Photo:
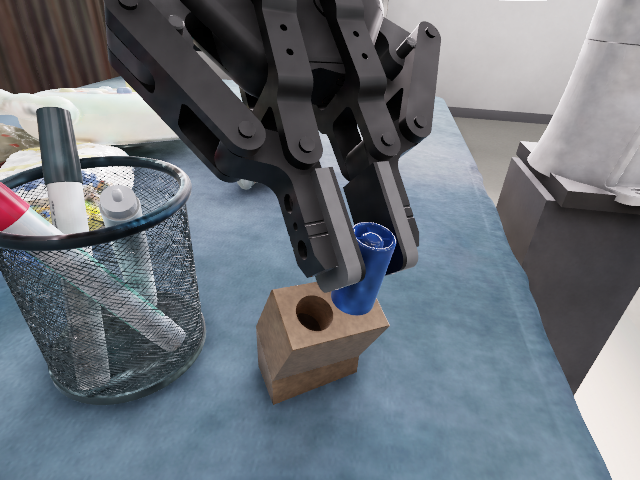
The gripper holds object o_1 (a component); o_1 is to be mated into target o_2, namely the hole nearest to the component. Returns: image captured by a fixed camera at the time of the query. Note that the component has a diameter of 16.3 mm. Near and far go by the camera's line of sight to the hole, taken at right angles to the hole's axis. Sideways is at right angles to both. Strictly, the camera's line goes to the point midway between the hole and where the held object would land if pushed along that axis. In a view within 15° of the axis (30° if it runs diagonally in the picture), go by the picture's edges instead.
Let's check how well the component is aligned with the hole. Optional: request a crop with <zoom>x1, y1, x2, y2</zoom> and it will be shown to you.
<zoom>230, 200, 470, 440</zoom>
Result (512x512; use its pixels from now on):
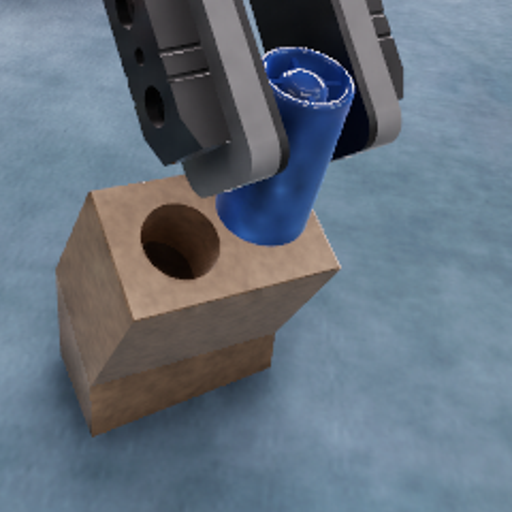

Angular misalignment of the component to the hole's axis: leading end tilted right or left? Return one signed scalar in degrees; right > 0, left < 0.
13

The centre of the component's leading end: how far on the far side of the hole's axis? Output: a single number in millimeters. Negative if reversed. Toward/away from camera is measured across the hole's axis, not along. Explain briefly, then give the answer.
Leading end at (260, 211), hole at (180, 240)
Gap along the axis ≈ 31.8 mm
Pushed straight in, it lands at (203, 286)
Its miss has a component of 23.9 px towards the camera
Scale that way ≈ 4.22 px/mm
Offset = 23.9 / 4.22 = 5.7 mm
So: -5.7

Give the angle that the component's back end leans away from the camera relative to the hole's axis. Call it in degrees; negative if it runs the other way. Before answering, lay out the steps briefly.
If it were straight, the component would be seen about 37° from end-on
It's seen about 46° from end-on
Its back end leans 46 - 37 = 9° away from the camera, so its leading end points towards the camera
So: 9
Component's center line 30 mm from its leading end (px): (306, 76)
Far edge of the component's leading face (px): (279, 185)
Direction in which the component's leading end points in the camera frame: [-0.18, 0.77, 0.61]
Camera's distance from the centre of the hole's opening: 17.6 cm
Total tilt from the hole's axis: 15 degrees
